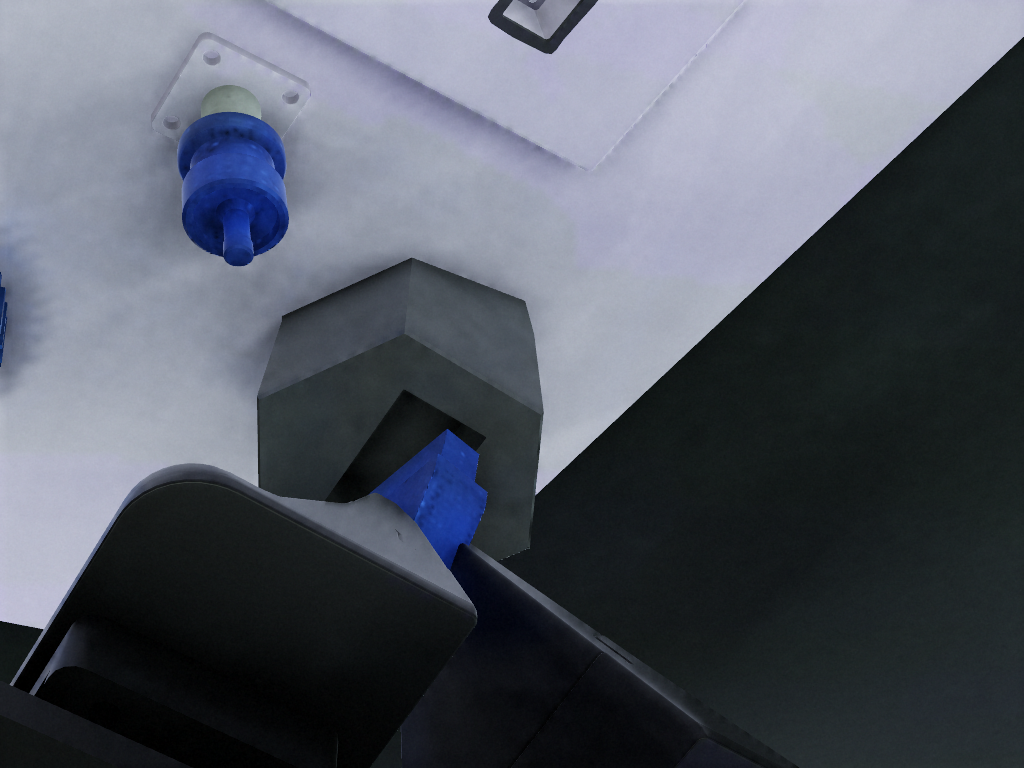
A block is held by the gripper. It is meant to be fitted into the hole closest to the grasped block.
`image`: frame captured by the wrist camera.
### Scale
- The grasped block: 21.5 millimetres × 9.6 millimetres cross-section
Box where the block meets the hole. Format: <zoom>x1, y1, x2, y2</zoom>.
<zoom>250, 240, 620, 610</zoom>
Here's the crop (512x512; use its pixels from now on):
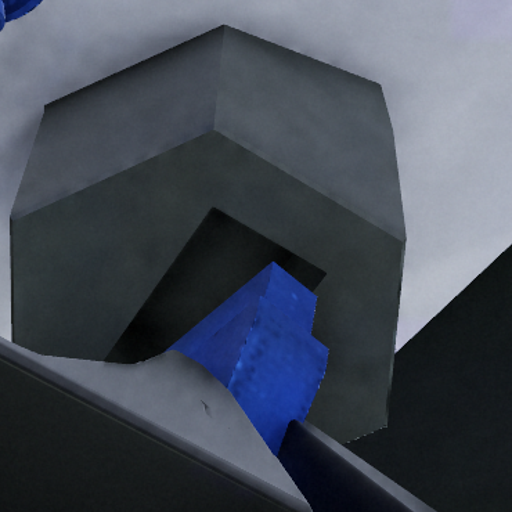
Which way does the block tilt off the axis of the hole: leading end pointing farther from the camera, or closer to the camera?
Closer
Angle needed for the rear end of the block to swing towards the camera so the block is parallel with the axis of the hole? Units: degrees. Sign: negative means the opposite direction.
8.1
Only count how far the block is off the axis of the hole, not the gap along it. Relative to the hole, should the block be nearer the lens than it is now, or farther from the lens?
Farther
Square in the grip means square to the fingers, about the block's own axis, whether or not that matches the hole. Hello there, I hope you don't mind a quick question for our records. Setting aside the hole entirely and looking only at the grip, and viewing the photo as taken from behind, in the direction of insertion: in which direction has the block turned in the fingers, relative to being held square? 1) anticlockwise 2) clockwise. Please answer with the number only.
2
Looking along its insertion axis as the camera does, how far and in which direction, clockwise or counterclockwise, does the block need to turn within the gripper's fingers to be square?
It needs to turn 9.9° counterclockwise in the fingers.
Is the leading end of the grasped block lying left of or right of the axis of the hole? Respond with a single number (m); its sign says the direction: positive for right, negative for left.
0.004
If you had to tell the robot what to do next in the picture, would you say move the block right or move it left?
I'd say move it left.
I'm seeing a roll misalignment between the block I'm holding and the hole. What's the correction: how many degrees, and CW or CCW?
9.5° CCW
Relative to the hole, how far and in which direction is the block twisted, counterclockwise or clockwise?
It's twisted 9.5° clockwise.
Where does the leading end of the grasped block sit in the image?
(237, 325)
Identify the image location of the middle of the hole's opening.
(205, 327)
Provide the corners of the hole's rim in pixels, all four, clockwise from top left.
(212, 206), (327, 272), (198, 441), (86, 381)
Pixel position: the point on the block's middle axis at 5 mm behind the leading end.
(231, 355)
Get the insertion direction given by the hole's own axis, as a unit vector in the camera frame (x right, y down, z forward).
[-0.04, -0.45, 0.89]
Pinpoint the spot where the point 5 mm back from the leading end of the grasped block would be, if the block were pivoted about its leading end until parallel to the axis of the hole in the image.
(236, 350)
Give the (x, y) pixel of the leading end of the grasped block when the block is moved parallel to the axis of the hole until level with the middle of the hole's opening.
(239, 298)
